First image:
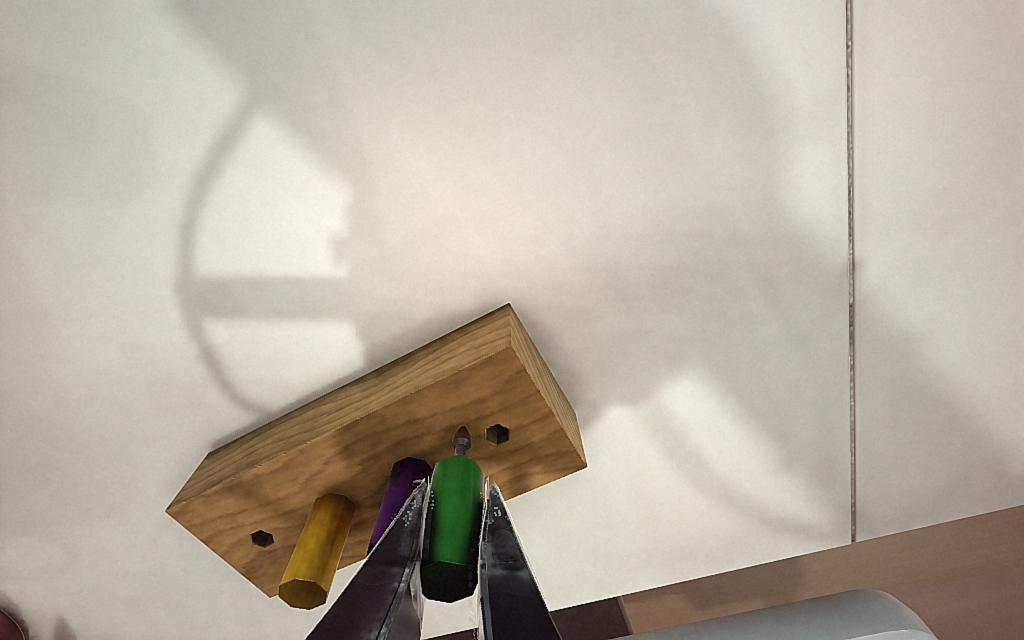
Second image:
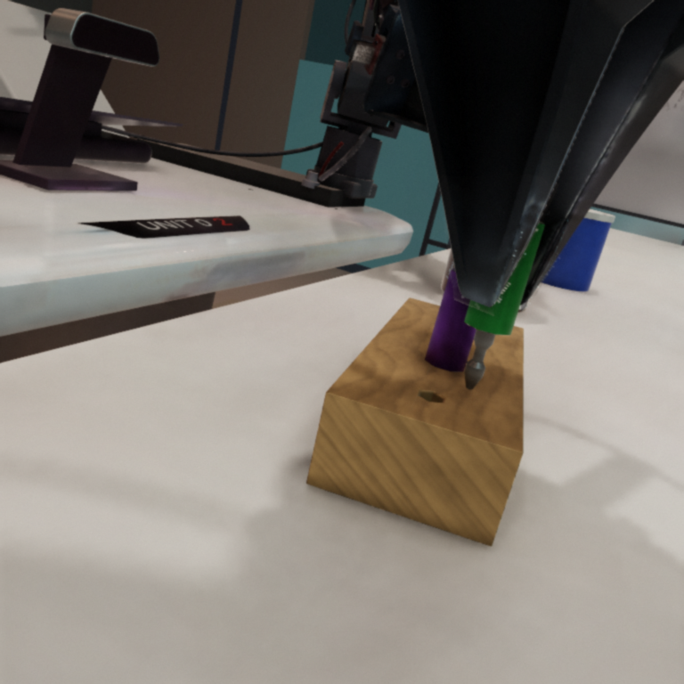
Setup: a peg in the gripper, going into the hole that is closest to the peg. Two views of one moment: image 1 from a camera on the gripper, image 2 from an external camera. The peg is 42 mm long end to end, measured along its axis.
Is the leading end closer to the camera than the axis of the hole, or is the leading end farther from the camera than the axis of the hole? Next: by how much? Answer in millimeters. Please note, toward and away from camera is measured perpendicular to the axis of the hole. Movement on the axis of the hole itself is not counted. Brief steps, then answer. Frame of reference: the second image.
The second image: leading end at x=469, y=388, hole at x=431, y=396
The first image: leading end at x=463, y=428, hole at x=497, y=435
Let g be the gap along the axis, d the offset away from the second image's camera, and s the offset to the right in the second image
s ≈ 8.0 mm
In the second image it looks 4.2 mm out along the axis: 0.93 g + 0.36 d - 0.01 s = 4.2
In the first image it looks -8.5 mm across the axis (right is positive): -0.87 d - 0.5 s = -8.5
Solving: g = 2.6 mm, d = 5.2 mm
=> Farther, 5.2 mm

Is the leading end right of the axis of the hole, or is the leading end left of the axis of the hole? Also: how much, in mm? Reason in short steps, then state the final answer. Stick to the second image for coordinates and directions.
Leading end at x=469, y=388, hole at x=431, y=396
Gap along the axis ≈ 2.5 mm
Pushed straight in, it lands at x=466, y=398
Its miss has a component of 33.7 px right
Scale that way ≈ 4.22 px/mm
Offset = 33.7 / 4.22 = 8.0 mm
=> Right, 8.0 mm
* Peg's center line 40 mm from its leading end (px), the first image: x=447, y=572
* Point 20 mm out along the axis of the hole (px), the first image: x=497, y=493
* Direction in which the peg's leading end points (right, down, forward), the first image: [-0.01, -0.45, 0.89]
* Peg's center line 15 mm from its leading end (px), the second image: x=486, y=331
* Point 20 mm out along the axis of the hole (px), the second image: x=453, y=317
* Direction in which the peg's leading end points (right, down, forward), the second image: [-0.21, 0.93, 0.30]
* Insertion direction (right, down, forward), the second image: [-0.20, 0.93, 0.31]
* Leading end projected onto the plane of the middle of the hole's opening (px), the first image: x=463, y=421
